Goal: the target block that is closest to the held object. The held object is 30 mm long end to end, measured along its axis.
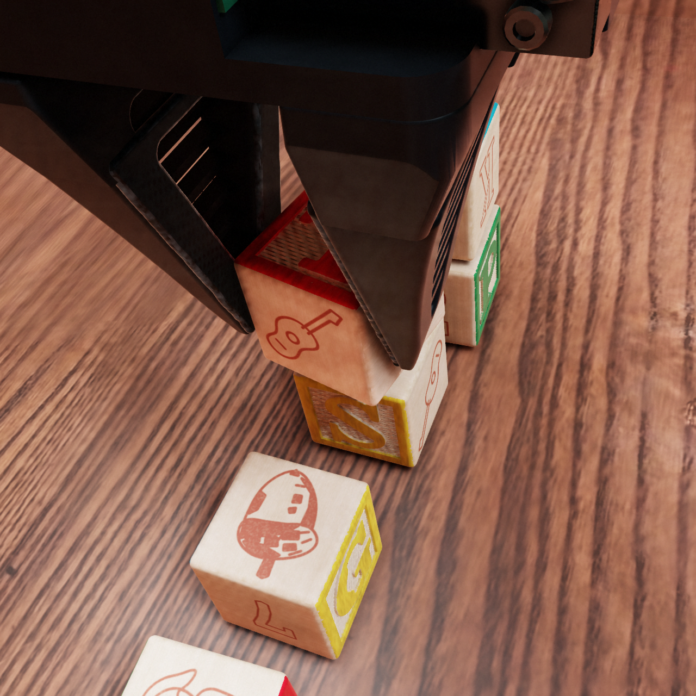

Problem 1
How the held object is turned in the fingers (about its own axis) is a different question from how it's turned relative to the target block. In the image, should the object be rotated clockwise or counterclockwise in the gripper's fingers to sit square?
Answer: counterclockwise

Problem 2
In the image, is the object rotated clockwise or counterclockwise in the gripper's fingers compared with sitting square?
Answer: clockwise

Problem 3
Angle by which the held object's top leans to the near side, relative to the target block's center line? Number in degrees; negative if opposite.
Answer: 0

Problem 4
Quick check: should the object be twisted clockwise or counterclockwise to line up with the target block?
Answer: counterclockwise

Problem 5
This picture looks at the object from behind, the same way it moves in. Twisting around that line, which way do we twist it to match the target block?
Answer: Counterclockwise.

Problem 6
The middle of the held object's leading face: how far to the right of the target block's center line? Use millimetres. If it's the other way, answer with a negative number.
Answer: -3

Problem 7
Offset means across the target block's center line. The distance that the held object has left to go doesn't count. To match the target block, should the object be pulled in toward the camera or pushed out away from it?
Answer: Pushed out

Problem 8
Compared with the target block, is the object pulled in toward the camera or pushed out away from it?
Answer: Pulled in

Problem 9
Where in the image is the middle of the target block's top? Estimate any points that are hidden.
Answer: [368, 341]

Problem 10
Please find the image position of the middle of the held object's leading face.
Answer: [355, 337]

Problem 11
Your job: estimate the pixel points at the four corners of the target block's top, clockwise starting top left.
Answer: [336, 289], [444, 309], [405, 401], [289, 374]

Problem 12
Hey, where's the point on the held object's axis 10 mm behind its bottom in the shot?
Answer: [349, 306]

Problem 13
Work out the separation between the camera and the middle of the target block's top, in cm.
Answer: 20.1 cm

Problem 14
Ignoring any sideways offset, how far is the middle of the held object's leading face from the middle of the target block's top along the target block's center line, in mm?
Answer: 17 mm

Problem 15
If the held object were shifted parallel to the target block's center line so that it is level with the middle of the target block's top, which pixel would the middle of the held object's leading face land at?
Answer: [364, 384]

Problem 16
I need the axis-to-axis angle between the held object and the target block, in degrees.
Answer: 0
